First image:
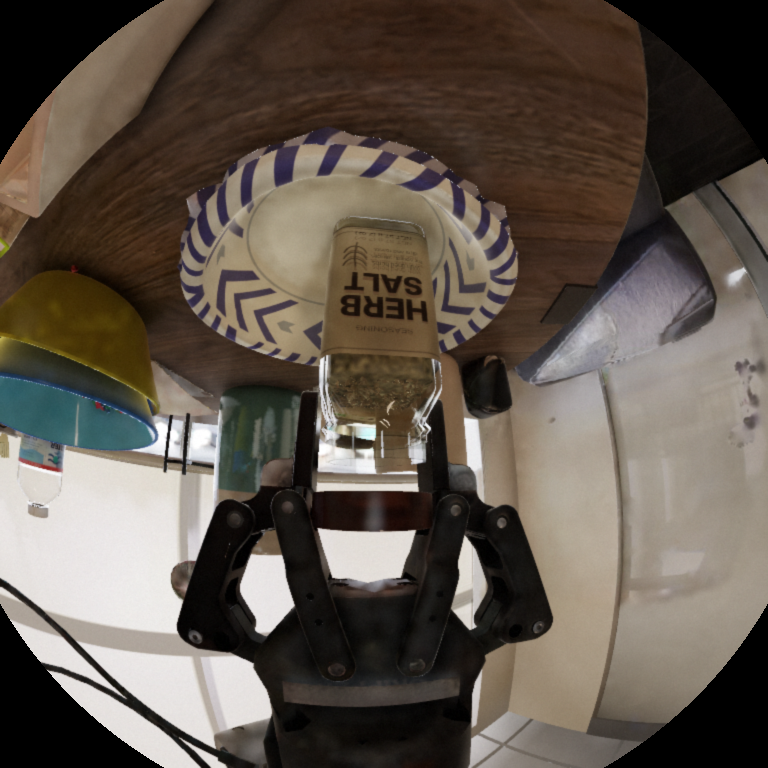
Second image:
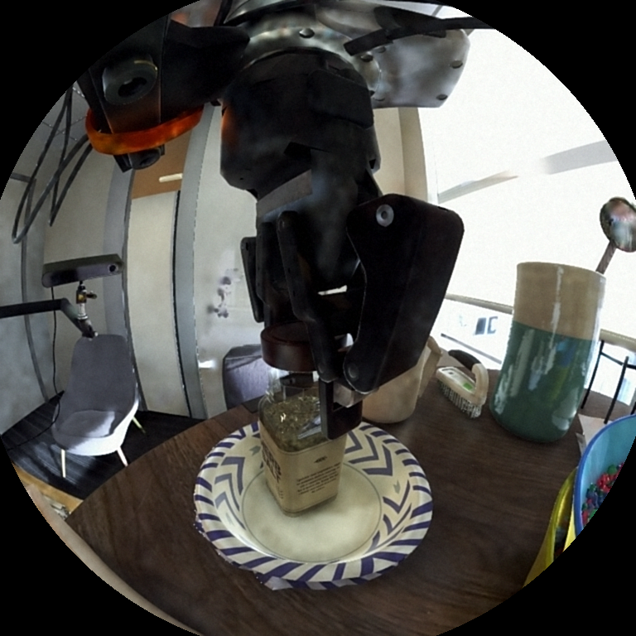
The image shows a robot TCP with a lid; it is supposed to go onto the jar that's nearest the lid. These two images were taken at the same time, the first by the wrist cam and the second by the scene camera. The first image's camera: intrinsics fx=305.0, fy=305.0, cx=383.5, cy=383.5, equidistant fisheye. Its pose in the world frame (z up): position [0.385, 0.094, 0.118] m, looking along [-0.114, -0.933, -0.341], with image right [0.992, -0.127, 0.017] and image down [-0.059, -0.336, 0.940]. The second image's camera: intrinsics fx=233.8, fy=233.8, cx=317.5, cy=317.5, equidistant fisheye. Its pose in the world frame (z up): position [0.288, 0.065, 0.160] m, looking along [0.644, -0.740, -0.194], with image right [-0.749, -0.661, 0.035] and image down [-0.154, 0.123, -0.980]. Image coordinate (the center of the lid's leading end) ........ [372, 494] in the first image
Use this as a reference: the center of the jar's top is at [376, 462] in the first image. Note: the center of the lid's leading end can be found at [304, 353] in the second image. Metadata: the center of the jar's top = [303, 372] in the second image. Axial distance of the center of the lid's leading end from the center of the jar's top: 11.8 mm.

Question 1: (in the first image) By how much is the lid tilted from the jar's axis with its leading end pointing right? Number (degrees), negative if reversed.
1
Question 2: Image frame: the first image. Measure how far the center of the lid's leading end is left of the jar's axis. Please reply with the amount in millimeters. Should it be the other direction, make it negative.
2
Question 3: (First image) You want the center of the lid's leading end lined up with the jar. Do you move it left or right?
right
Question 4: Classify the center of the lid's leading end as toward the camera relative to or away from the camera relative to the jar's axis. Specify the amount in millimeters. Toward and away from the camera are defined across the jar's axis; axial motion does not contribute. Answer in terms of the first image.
1 mm toward
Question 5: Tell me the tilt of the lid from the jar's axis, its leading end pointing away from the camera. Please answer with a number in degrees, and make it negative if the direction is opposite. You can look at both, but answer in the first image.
4
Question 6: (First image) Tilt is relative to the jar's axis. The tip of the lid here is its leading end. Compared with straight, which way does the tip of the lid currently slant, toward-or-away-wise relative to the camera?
Away from the camera
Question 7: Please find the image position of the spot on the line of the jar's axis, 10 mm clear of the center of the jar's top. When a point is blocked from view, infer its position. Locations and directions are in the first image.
[377, 489]
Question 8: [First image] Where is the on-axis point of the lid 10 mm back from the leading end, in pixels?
[372, 522]
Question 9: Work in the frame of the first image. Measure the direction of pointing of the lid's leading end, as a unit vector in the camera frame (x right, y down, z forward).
[0.00, -0.91, 0.41]
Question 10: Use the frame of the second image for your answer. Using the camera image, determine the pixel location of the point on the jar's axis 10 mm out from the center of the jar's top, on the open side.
[303, 355]
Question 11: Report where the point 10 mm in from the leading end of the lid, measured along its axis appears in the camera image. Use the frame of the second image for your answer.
[303, 334]
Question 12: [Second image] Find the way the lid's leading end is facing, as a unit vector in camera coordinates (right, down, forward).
[0.01, 0.97, 0.25]
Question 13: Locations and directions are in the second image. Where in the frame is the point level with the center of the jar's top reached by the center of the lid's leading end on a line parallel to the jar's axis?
[303, 374]
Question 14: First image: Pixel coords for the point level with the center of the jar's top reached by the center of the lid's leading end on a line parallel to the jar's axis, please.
[371, 462]
